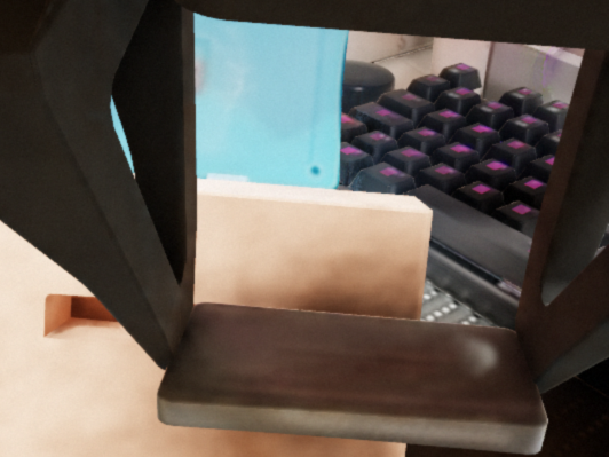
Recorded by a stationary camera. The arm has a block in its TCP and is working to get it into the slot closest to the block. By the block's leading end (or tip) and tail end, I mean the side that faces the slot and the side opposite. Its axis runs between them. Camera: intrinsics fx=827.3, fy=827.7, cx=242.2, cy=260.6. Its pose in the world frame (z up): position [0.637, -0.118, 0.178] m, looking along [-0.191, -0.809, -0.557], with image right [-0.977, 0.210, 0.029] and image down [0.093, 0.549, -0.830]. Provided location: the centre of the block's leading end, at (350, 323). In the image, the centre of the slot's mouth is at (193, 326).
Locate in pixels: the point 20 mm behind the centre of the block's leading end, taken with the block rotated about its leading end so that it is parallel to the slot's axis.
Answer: (354, 354)
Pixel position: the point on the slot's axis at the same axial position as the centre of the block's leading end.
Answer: (175, 353)
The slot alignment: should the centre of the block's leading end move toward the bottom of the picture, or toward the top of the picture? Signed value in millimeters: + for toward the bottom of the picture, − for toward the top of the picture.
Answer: 6.2
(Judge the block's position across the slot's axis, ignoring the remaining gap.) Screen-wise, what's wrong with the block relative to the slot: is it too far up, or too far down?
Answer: It's too far up on the screen.
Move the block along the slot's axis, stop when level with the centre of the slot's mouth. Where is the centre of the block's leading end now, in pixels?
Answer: (347, 299)
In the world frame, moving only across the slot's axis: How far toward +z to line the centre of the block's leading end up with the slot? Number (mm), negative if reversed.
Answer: -7.7
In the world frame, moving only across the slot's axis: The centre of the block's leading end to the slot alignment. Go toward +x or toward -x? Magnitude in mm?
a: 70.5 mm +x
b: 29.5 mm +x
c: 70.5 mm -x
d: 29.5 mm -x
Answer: b
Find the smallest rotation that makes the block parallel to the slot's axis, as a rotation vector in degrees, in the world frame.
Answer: [16, -5, 0]
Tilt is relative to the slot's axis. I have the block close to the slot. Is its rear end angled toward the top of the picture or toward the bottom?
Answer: Bottom
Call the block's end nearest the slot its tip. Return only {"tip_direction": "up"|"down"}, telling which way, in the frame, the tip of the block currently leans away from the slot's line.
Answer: {"tip_direction": "up"}
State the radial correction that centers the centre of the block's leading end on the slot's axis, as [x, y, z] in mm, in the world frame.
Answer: [29.5, -6.5, -7.7]
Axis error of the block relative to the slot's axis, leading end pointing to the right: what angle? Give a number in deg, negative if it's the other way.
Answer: 1
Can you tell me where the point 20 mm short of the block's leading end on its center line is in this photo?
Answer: (351, 389)
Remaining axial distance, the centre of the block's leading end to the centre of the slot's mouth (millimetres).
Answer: 19.6 mm
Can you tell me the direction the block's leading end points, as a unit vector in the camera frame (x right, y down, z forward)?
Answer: [0.11, -0.43, 0.89]
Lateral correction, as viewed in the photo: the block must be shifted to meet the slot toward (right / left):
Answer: Left
